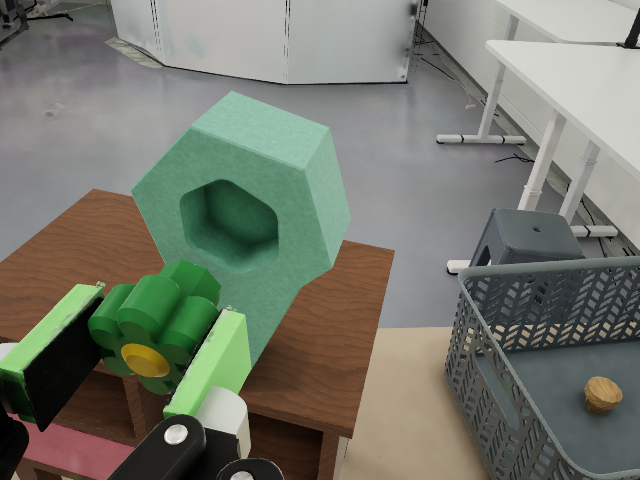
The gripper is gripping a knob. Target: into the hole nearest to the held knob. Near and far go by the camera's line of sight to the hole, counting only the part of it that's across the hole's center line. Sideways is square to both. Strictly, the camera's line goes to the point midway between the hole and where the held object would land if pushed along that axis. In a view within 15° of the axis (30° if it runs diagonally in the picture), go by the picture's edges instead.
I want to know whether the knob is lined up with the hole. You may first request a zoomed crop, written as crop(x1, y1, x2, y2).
crop(90, 120, 370, 400)
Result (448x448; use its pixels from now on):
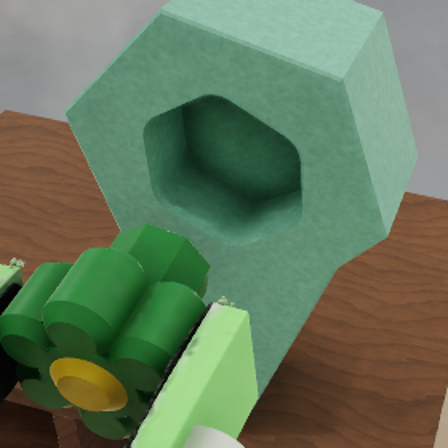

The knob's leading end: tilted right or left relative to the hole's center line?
Left

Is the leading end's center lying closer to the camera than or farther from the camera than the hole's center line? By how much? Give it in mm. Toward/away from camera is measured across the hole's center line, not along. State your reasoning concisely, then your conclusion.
Leading end at (164, 261), hole at (223, 175)
Gap along the axis ≈ 30.9 mm
Pushed straight in, it lands at (221, 181)
Its miss has a component of 5.8 px farther from the camera
Scale that way ≈ 3.18 px/mm
Offset = 5.8 / 3.18 = 1.8 mm
Answer: Farther, 1.8 mm

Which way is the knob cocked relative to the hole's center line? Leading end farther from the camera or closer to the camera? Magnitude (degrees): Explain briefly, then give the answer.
If it were straight, the knob would be seen about 48° from end-on
It's seen about 53° from end-on
Its rear end leans 53 - 48 = 5° farther from the camera, so its leading end points closer to the camera
Answer: Closer, 5 deg

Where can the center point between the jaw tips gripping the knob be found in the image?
(133, 317)

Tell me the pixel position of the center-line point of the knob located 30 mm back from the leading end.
(94, 376)

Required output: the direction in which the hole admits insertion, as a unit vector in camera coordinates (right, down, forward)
[0.25, -0.55, 0.80]

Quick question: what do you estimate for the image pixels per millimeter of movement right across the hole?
4.3

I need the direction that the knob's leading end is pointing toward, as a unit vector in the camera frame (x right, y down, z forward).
[0.24, -0.63, 0.74]

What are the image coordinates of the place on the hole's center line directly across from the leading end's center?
(165, 255)
